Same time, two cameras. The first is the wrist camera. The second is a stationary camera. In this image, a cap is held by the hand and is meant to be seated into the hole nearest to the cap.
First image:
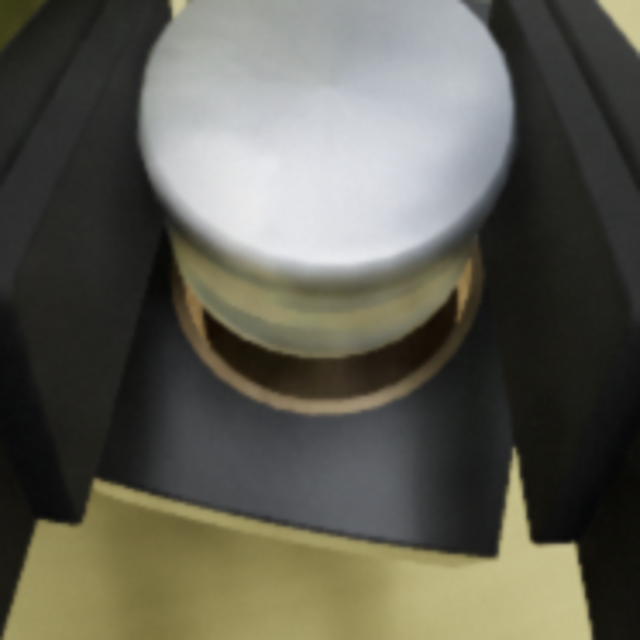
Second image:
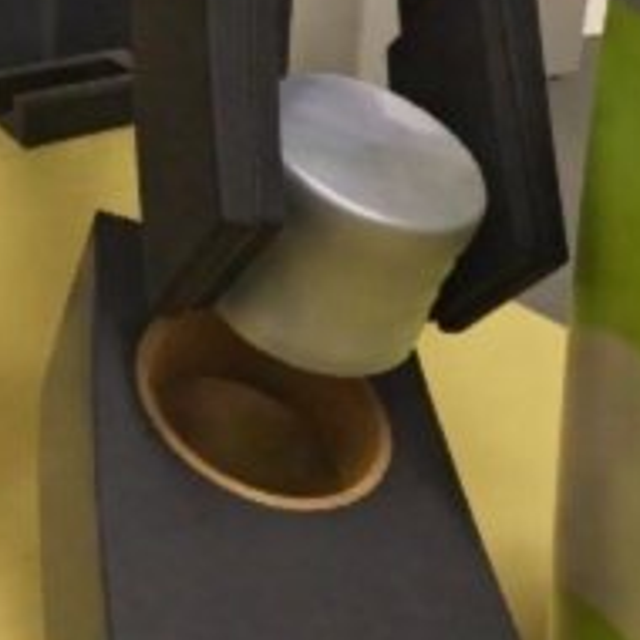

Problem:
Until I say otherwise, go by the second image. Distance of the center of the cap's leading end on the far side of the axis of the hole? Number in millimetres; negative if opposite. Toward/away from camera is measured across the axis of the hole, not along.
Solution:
+1.3
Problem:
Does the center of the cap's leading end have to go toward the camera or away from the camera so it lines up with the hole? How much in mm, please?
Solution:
toward, 1.3 mm
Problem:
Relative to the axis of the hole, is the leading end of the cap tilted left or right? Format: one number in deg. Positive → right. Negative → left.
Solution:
+3
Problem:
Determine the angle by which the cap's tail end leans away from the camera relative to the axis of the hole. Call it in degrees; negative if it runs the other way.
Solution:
-2
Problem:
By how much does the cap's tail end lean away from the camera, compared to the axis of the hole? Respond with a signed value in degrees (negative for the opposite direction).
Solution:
-2
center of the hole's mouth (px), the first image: (326, 261)
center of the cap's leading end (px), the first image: (321, 215)
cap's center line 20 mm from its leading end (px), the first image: (327, 104)
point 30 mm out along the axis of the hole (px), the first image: (314, 123)
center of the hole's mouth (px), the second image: (267, 397)
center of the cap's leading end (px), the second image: (307, 295)
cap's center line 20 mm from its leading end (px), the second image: (368, 159)
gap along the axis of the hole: 15.8 mm
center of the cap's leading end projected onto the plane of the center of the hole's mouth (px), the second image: (262, 387)
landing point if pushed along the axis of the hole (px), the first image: (327, 275)
